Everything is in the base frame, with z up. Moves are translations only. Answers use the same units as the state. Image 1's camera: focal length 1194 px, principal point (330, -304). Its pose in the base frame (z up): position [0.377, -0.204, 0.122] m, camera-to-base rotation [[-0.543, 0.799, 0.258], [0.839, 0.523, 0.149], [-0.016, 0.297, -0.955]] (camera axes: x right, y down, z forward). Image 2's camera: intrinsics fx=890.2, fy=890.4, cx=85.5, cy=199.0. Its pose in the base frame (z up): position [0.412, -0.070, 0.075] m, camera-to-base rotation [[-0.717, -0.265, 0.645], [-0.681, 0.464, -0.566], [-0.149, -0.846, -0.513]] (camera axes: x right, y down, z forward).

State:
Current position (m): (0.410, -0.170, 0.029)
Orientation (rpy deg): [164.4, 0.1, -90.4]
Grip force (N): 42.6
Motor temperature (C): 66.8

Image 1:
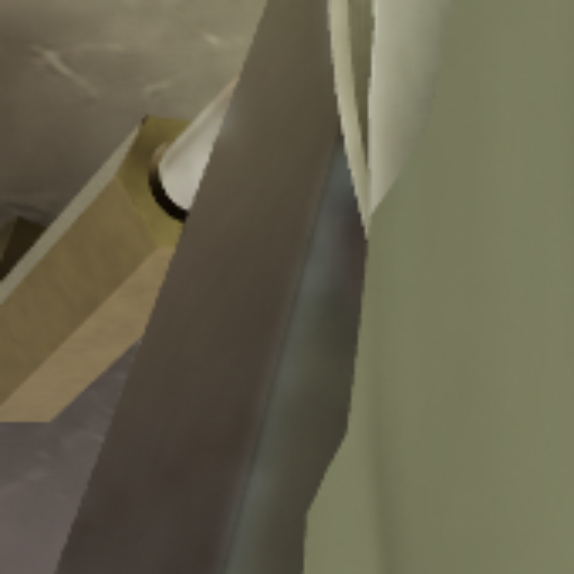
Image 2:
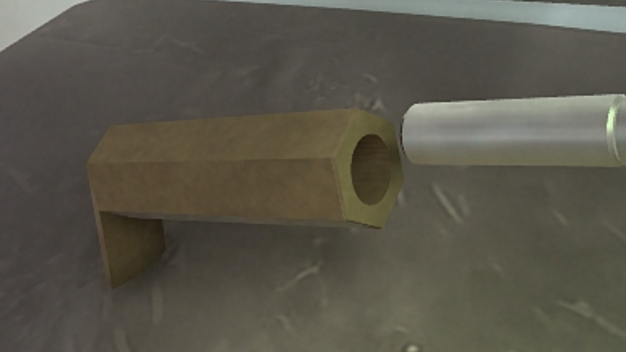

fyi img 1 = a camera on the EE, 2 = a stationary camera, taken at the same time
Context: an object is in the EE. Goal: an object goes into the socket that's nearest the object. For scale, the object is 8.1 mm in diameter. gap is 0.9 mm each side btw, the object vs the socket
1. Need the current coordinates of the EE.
(0.410, -0.170, 0.029)
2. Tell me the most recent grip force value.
42.6 N
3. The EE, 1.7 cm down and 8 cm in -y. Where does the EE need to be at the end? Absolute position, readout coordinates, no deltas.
(0.410, -0.250, 0.012)
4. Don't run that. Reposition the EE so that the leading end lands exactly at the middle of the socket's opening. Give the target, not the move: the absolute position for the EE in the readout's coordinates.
(0.415, -0.168, 0.023)
